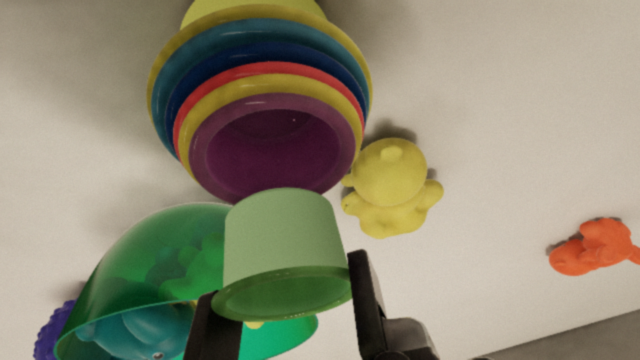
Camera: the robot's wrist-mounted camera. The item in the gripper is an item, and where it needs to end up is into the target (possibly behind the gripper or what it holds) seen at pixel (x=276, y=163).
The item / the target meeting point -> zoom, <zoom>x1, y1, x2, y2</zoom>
<zoom>140, 60, 430, 350</zoom>
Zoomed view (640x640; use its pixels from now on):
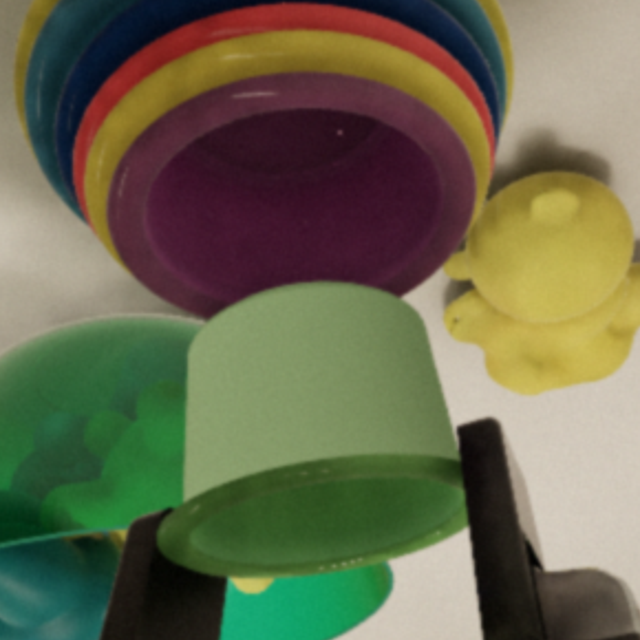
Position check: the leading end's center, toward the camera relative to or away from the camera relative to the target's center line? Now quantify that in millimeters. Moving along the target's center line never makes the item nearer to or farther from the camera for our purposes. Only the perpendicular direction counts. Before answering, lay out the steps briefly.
Leading end at (308, 339), target at (300, 229)
Gap along the axis ≈ 1.6 mm
Pushed straight in, it lands at (307, 332)
Its miss has a component of 103.1 px away from the camera
Scale that way ≈ 3.42 px/mm
Offset = 103.1 / 3.42 = 30.1 mm
Answer: away, 30.1 mm
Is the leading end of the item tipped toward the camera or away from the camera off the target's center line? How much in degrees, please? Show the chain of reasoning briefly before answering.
Leading end at (308, 339)
30 mm back along its center line: (326, 493)
If it were straight, that would be at (326, 488)
The difference has a component of 4.6 px away from the camera
At about 2.38 px/mm, that's 4.6 / 2.38 = 1.9 mm
Its back end leans asin(1.9 / 30) = 4° that way, so its leading end points toward the camera
Answer: toward, 4°
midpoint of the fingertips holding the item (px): (328, 481)
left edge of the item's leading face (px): (194, 354)
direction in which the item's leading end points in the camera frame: [-0.16, -0.81, 0.56]
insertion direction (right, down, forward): [-0.17, -0.77, 0.61]
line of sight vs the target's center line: 49°
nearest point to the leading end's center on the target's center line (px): (301, 236)
